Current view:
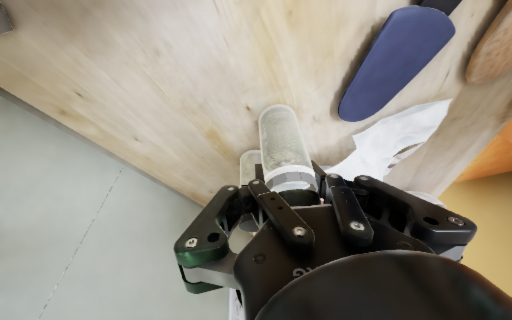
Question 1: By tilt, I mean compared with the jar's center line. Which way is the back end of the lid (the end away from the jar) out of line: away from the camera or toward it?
Away from the camera
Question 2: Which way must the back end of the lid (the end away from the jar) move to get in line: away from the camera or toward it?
Toward it
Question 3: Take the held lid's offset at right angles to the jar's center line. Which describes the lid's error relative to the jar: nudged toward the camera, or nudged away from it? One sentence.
It's nudged away from the camera.
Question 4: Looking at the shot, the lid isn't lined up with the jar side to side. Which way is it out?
Left
